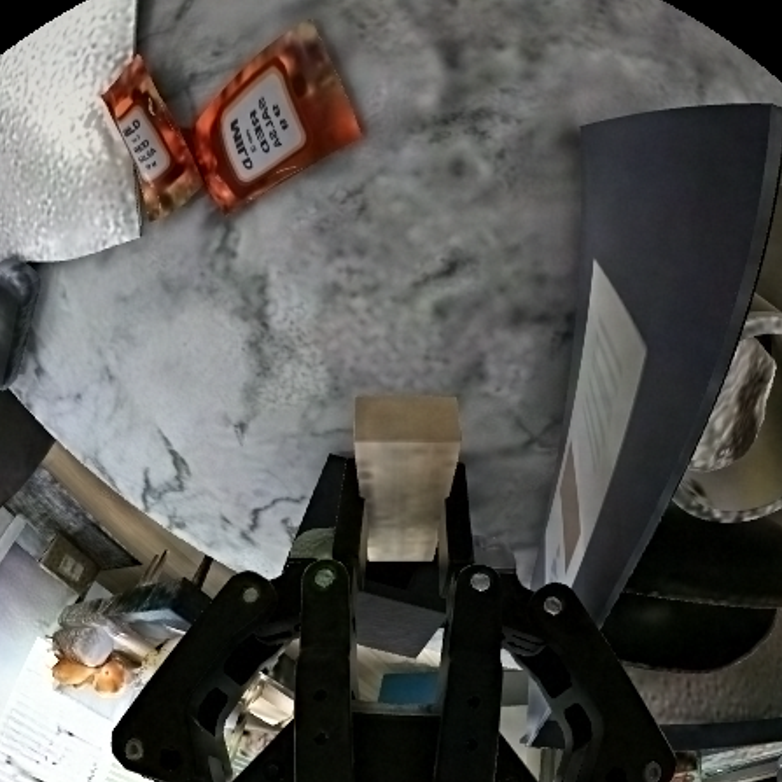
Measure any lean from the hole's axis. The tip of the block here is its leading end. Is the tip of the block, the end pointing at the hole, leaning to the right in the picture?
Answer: Yes
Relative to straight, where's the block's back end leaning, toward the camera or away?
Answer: It's leaning toward the camera.
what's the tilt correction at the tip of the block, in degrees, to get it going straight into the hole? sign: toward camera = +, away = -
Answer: +16°
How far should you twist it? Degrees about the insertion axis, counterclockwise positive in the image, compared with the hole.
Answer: -11
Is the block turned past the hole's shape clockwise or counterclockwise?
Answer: counterclockwise
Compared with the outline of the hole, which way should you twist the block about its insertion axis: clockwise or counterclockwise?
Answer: Twist it clockwise.
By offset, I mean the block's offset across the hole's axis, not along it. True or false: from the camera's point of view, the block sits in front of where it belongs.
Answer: True
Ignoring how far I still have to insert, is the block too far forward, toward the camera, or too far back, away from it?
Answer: It's too far forward.
